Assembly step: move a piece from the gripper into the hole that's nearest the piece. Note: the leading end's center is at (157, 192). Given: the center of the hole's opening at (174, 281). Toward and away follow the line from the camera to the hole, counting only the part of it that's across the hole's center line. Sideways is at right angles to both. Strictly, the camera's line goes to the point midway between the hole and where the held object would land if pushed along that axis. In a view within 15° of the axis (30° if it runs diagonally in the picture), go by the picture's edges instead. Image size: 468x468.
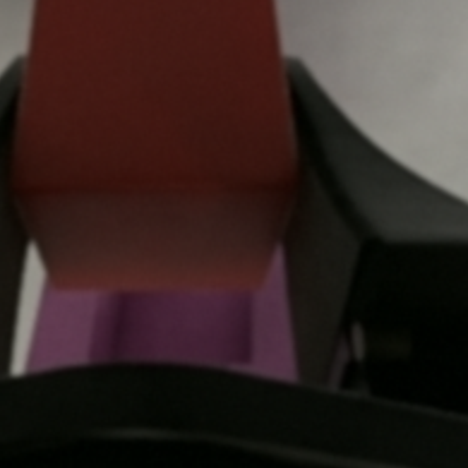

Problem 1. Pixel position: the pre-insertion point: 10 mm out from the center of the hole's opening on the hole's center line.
(166, 265)

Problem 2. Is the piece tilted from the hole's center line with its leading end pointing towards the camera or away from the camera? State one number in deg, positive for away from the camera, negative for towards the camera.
11

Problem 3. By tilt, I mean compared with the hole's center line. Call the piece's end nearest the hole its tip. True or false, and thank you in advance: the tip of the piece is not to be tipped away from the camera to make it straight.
True

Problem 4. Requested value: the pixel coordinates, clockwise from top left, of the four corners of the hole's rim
(111, 213), (255, 207), (251, 365), (86, 361)

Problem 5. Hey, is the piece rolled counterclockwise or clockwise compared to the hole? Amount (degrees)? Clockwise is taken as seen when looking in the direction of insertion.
Counterclockwise, 5 degrees

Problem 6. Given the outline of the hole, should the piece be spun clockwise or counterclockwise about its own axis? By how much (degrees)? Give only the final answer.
Clockwise, 5 degrees

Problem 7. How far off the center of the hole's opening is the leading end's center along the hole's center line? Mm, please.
55.0 mm

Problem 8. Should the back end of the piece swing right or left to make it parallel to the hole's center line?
Left

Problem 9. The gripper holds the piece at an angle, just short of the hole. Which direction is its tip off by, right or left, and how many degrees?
Left, 10 degrees

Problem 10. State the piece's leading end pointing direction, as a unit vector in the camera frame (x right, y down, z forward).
[0.02, 0.55, 0.84]

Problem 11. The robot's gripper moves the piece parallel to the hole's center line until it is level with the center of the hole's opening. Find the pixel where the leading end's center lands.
(203, 295)

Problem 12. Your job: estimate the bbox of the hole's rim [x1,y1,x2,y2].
[86, 207, 255, 365]

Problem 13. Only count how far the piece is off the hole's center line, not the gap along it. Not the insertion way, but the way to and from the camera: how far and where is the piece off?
8.3 mm too close to the camera

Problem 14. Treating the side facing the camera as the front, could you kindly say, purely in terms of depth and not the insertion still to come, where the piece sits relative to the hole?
In front of it

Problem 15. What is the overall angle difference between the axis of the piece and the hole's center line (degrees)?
15 degrees
